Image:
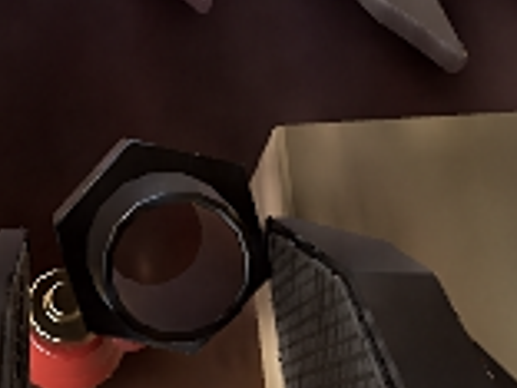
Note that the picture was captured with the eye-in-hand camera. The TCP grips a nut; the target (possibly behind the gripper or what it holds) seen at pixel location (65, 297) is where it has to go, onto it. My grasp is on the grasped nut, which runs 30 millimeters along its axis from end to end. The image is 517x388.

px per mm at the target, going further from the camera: 7.1

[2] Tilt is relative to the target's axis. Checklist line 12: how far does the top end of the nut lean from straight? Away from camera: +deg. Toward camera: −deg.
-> -27°

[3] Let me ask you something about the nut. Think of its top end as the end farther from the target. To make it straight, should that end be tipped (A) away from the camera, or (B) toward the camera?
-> A
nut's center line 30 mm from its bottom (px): (178, 269)
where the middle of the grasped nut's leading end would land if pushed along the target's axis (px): (145, 259)
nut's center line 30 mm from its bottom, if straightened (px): (175, 123)
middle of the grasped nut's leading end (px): (151, 234)

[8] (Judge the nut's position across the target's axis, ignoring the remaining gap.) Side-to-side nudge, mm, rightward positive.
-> -10.4 mm

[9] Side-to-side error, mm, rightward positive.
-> 10.4 mm
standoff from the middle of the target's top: 9.9 mm

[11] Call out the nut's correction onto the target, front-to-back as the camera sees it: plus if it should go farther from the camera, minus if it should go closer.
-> -6.4 mm

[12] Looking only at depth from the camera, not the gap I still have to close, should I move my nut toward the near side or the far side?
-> Toward the near side.

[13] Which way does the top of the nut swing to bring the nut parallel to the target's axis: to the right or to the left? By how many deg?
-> left, 3 degrees

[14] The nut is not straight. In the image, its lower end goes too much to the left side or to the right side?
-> left
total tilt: 27 degrees
